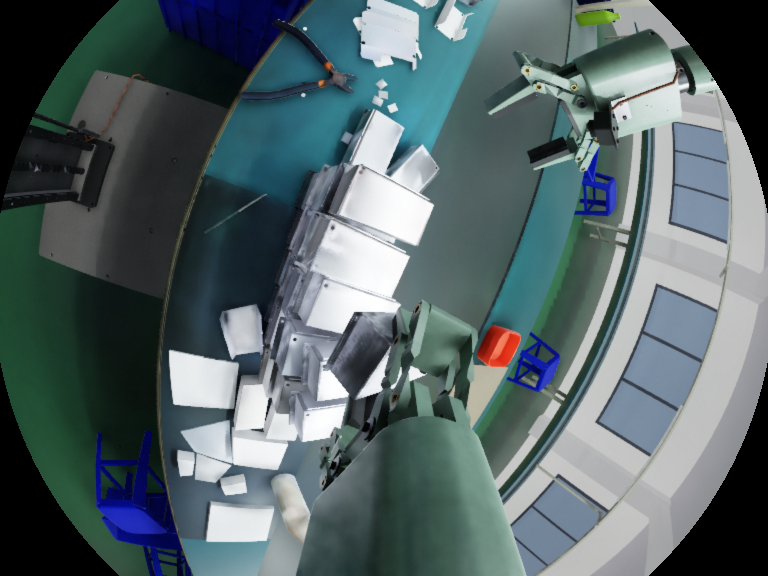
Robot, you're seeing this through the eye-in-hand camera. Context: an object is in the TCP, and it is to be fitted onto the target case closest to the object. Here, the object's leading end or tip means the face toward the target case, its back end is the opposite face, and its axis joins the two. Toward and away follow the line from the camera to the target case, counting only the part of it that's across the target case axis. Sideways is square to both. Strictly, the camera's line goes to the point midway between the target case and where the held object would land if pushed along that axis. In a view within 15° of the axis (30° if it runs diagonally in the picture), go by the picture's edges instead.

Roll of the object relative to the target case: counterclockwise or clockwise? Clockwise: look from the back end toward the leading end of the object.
counterclockwise

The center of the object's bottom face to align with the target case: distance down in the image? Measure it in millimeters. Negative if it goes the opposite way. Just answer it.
2.5

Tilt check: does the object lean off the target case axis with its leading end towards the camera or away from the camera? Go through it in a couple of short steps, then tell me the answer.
Leading end at x=386, y=338
10 mm back along its center line: x=394, y=346
If it were straight, that would be at x=392, y=344
The difference has a component of 3.2 px away from the camera
At about 0.88 px/mm, that's 3.2 / 0.88 = 3.6 mm
Its back end leans asin(3.6 / 10) = 21° that way, so its leading end points towards the camera
Final answer: towards

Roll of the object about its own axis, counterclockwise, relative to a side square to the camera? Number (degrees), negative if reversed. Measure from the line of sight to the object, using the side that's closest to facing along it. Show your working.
Across its leading end, its midline runs from x=371, y=361 to x=402, y=312
Square to the camera, that would run from x=363, y=361 to x=409, y=315
So it's rolled about 28° counterclockwise
Final answer: 28

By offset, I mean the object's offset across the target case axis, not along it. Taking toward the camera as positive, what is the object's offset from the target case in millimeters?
9.9 mm

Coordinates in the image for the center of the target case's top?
x=356, y=314

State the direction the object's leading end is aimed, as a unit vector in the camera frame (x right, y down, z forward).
[-0.64, -0.55, 0.54]

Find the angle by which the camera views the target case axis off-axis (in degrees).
35

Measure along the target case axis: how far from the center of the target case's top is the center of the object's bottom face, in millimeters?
68.4 mm

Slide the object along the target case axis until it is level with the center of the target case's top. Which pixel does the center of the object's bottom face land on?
x=352, y=307
